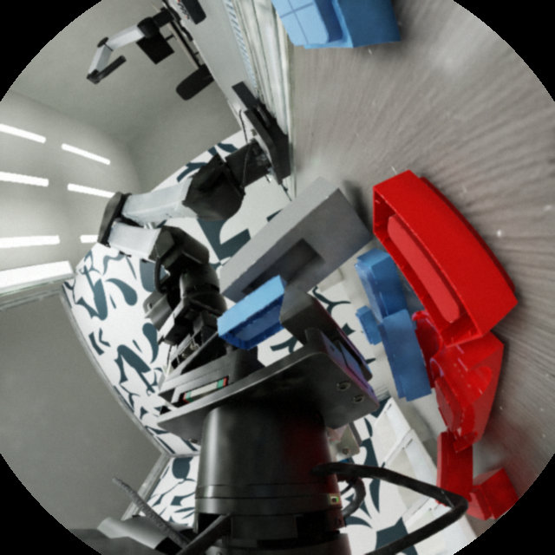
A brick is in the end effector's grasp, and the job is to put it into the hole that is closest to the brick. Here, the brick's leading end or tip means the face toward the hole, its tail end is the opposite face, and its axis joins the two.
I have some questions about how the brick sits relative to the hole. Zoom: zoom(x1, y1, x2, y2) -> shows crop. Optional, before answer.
zoom(150, 140, 380, 370)
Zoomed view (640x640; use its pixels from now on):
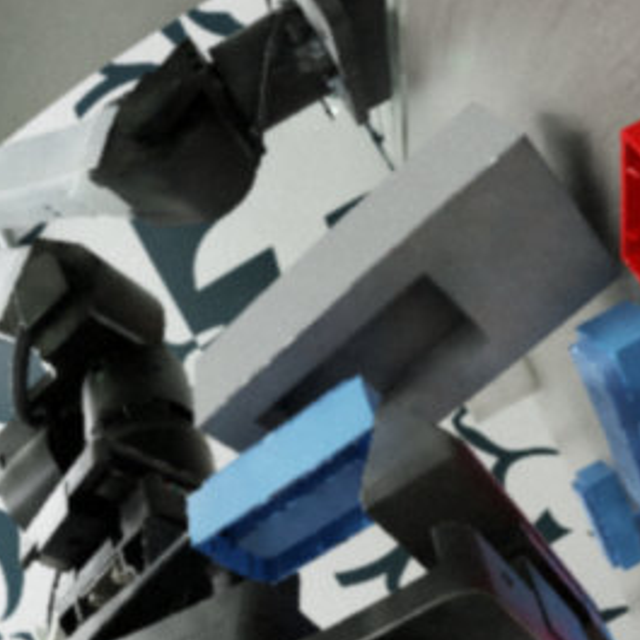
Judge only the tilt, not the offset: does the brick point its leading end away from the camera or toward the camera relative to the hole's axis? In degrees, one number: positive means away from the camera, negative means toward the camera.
-1
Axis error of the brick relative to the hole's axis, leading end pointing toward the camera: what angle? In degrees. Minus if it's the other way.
1
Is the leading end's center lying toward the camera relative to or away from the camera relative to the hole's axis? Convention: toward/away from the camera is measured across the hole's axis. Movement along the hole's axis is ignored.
Away
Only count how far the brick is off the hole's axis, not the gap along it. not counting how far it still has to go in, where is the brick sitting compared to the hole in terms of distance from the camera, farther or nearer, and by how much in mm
farther, 14.4 mm
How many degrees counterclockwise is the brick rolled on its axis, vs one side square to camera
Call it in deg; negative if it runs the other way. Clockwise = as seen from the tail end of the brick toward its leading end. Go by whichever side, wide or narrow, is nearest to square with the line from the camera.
31
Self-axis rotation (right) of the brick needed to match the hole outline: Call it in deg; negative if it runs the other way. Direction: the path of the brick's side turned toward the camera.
-6
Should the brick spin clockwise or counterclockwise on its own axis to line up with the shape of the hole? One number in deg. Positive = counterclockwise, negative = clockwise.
6
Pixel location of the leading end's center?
(300, 454)
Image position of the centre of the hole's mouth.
(373, 380)
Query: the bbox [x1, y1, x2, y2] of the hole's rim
[253, 271, 492, 470]
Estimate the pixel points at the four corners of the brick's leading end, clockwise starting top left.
(198, 484), (352, 373), (404, 423), (256, 521)
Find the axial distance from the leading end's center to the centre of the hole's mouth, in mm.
6.9 mm
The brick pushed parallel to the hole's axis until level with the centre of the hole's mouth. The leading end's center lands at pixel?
(296, 439)
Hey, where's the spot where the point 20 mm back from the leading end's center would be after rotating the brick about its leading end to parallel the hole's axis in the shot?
(310, 505)
